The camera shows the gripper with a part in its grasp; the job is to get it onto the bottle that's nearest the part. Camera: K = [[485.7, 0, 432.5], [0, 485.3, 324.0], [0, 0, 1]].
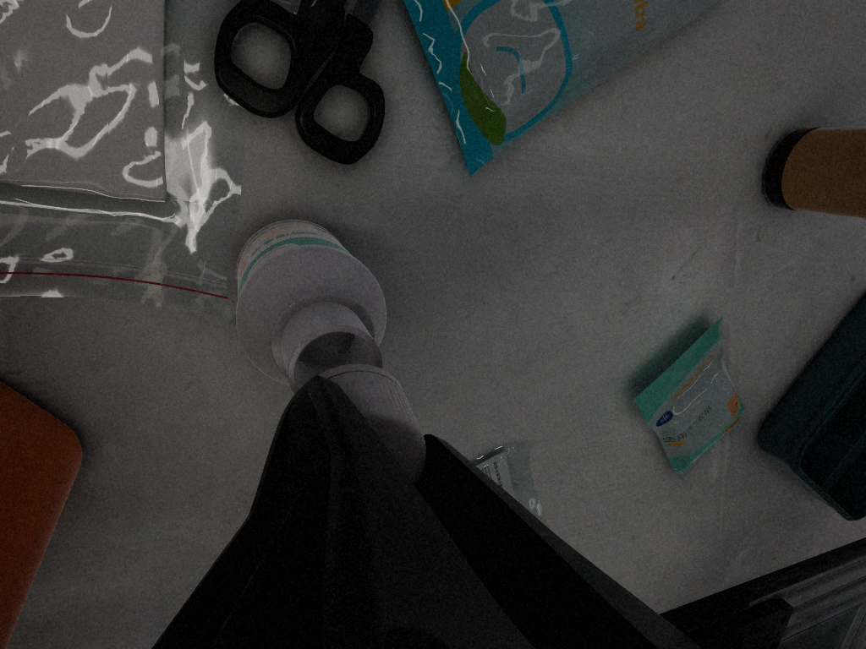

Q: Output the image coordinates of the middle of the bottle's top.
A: (336, 369)
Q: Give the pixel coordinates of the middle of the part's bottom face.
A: (350, 413)
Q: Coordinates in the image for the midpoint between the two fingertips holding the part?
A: (398, 404)
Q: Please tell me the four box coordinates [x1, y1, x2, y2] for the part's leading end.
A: [291, 363, 405, 458]
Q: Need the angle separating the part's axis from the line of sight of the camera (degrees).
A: 37°
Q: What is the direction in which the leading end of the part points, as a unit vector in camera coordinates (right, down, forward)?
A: [-0.31, -0.43, 0.85]
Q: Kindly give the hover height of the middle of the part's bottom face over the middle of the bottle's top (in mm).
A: 2.7 mm
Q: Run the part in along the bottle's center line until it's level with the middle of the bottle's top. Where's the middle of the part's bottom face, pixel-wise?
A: (348, 407)
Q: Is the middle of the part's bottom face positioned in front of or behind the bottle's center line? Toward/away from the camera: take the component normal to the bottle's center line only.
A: behind
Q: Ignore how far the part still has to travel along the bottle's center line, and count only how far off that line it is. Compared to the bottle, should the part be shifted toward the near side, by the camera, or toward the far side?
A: Toward the near side, 11.1 mm.
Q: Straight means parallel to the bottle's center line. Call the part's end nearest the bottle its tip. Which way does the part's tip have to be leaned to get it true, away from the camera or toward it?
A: Away
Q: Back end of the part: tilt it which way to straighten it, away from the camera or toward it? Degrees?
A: Toward the camera, 5°
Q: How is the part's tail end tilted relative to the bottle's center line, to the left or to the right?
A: left
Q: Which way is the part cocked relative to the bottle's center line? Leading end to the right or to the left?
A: right
